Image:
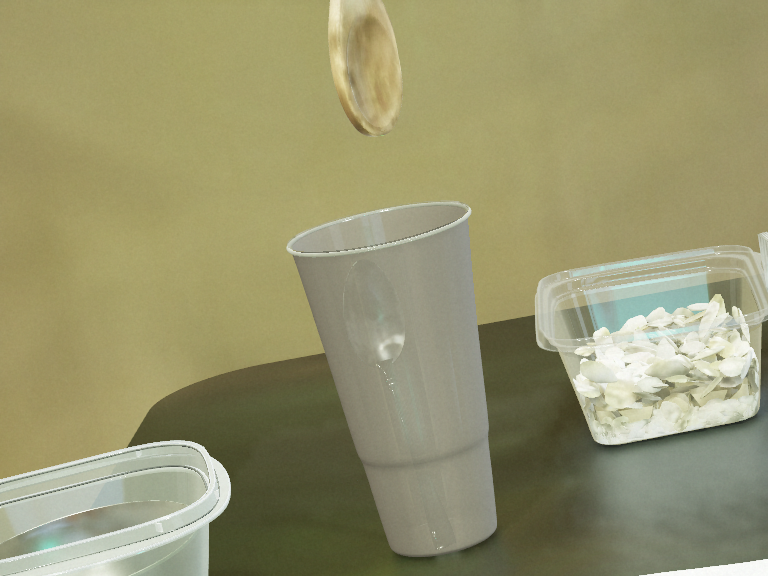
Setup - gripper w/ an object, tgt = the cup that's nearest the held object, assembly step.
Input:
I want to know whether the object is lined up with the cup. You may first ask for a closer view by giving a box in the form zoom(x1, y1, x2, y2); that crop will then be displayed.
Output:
zoom(190, 0, 560, 370)
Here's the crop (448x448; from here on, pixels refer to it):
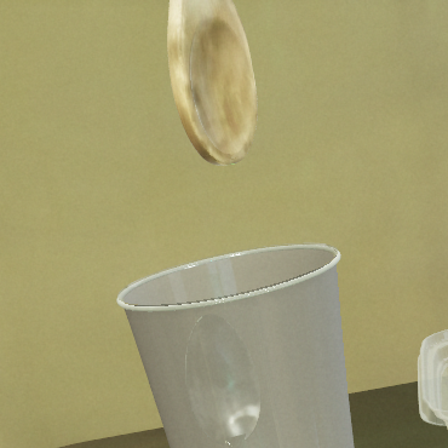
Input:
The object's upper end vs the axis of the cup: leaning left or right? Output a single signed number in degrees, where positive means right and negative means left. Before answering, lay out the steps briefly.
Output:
Lower end at (228, 164)
50 mm back along its center line: (211, 47)
If it were straight, that would be at (204, 49)
The difference has a component of 7.1 px right
At about 2.38 px/mm, that's 7.1 / 2.38 = 3.0 mm
Its upper end leans asin(3.0 / 50) = 3° that way, so its lower end points left
Final answer: 3
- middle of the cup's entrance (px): (227, 273)
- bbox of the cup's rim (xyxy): [120, 244, 335, 304]
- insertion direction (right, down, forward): [0.20, 0.96, 0.21]
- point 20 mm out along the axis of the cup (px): (218, 228)
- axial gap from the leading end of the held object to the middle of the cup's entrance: 47.1 mm
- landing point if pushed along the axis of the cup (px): (251, 271)
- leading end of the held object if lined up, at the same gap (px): (205, 167)
